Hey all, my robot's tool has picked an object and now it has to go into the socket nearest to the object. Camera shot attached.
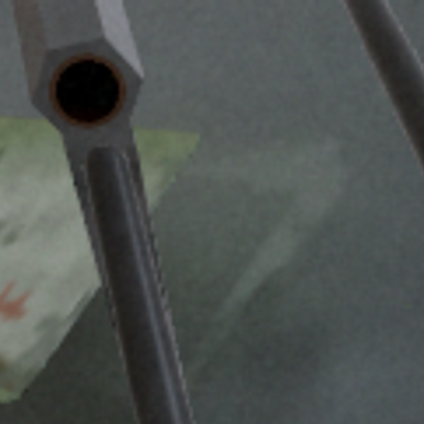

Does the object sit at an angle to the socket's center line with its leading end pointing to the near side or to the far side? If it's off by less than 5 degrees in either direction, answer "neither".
Near side
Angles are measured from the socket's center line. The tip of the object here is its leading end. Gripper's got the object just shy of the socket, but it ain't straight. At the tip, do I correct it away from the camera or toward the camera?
Away
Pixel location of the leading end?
[103, 156]
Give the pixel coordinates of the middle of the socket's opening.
[87, 91]
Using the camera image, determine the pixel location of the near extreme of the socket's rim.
[80, 60]
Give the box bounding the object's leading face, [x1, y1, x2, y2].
[81, 137, 126, 174]
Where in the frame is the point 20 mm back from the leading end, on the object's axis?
[137, 301]
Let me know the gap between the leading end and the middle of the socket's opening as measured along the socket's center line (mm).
14.8
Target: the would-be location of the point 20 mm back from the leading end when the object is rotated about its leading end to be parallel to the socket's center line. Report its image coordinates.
[128, 262]
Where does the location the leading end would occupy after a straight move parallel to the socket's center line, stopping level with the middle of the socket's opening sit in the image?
[87, 88]
